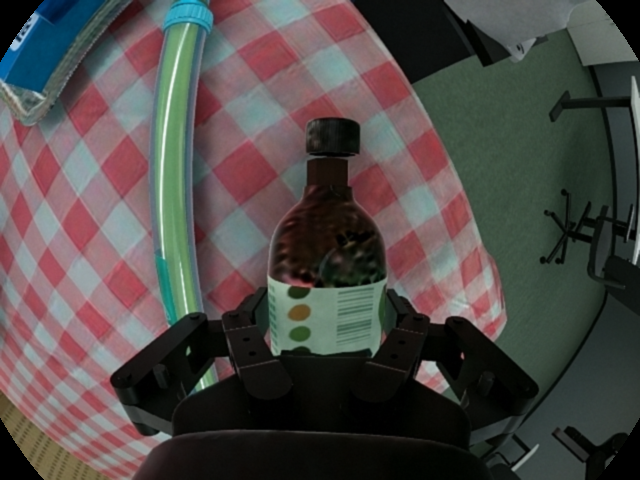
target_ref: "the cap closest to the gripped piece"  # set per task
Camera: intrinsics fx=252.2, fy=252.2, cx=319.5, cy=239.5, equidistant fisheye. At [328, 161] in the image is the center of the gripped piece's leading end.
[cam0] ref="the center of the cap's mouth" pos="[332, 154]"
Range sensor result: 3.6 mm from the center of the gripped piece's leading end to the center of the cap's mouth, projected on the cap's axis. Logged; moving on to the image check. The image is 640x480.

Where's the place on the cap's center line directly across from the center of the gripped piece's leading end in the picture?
[332, 161]
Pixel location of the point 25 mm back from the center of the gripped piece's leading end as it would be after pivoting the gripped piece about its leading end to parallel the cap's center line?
[327, 207]
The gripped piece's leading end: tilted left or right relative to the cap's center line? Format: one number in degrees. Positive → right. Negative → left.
-1
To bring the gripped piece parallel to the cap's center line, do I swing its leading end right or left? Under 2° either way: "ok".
ok
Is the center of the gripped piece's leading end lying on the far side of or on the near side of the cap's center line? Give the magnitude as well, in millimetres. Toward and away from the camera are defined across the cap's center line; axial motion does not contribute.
Can't tell exactly from this view: somewhere between 1 mm to the far side and 23 mm to the far side. A closer look or another angle would help.
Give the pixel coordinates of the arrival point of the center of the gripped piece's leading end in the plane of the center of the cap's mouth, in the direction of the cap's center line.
[328, 155]
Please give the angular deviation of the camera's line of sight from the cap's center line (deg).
84
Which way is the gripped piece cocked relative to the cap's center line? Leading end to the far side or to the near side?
far side
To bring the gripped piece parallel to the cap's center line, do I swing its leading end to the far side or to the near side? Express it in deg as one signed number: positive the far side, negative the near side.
-8
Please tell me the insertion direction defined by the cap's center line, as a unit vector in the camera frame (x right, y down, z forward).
[0.02, -0.97, -0.24]
